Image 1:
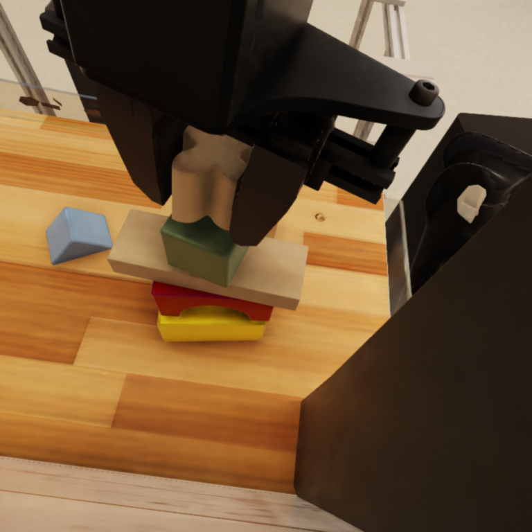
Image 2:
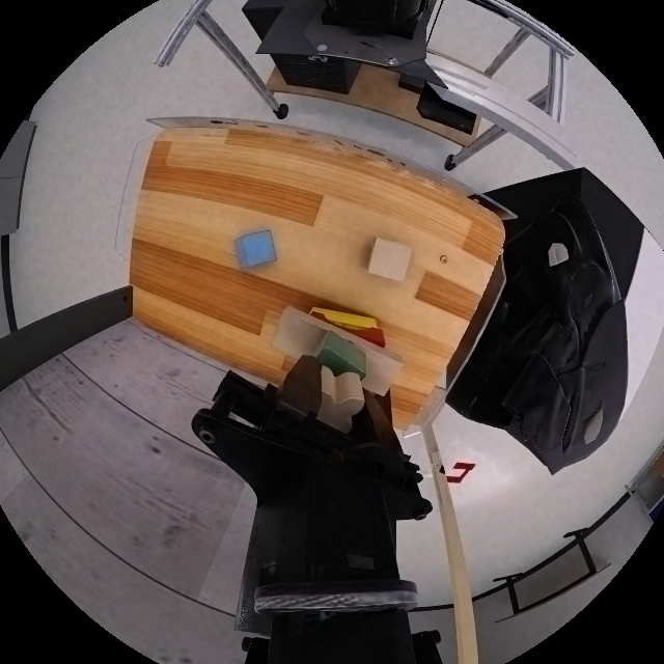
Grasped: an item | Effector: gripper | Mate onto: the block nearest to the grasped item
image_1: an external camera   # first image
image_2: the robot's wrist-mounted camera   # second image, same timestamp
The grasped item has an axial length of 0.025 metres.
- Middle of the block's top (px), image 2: (332, 379)
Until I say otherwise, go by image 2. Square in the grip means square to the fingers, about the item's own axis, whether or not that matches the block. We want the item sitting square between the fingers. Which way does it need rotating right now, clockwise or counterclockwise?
It needs rotating clockwise, by 18°.
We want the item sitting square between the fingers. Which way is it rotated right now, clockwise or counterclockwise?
Right now it's rotated counterclockwise, by 18°.
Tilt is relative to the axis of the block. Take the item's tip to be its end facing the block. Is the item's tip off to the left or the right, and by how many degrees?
The left, 7°
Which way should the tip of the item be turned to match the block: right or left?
Right
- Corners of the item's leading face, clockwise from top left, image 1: (183, 171), (245, 184), (238, 234), (170, 221)
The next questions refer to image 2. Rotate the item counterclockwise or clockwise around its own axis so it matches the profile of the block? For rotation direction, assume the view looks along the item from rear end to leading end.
Clockwise
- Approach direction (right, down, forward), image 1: [-0.10, 0.47, 0.87]
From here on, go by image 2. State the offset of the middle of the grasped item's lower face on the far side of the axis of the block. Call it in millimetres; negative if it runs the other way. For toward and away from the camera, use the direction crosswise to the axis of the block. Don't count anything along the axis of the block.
-0.2
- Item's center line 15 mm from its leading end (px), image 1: (214, 173)
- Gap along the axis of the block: 8.6 mm
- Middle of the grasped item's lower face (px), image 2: (331, 387)
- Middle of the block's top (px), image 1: (210, 215)
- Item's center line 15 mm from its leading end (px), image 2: (332, 403)
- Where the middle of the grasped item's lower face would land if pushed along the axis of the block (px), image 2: (333, 379)
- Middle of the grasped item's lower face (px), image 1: (210, 201)
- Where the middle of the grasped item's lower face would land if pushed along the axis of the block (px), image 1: (211, 215)
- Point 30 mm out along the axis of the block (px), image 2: (325, 411)
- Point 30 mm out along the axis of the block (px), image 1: (206, 159)
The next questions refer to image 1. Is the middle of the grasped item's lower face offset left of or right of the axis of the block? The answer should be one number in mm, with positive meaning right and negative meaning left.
0.4
